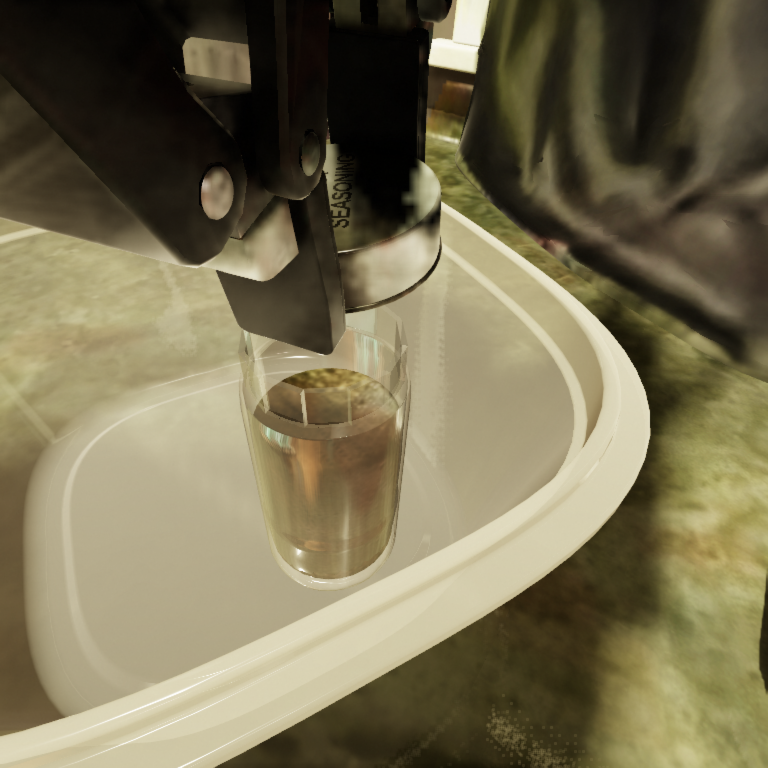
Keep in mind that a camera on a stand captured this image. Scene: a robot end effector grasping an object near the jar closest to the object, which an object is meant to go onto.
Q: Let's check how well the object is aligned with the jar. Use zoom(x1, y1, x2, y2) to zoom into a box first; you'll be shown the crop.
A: zoom(100, 140, 460, 500)
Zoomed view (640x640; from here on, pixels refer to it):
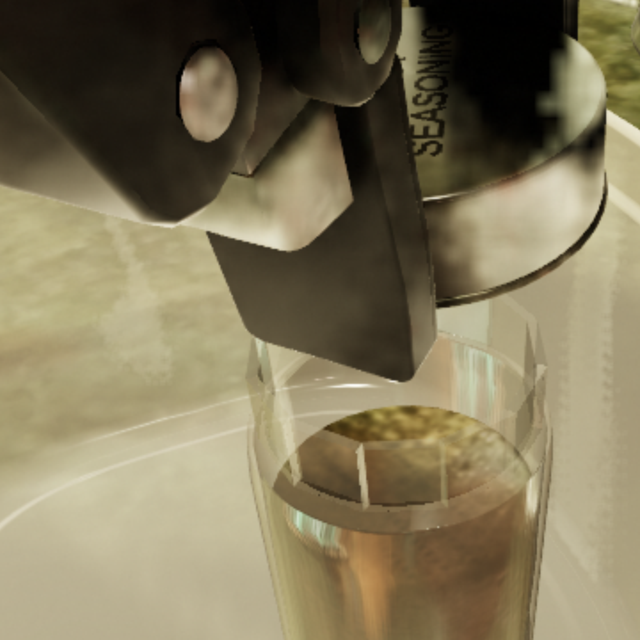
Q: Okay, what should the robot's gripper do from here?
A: Swing the object's upper end 6.5° to the right and 7.0° further from the camera, pivoting on its bottom. Move the object 4.6 mm to the left and 13.5 mm nearer to the camera. Then push it straight on.
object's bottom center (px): [430, 195]
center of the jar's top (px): [398, 345]
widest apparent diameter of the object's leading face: 355 px
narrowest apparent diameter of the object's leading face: 210 px
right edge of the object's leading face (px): [605, 177]
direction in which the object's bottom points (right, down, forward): [0.06, 0.64, 0.77]
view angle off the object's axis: 55.1°
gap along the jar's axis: 13.5 mm
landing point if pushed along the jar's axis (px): [432, 285]
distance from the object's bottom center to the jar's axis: 14.2 mm
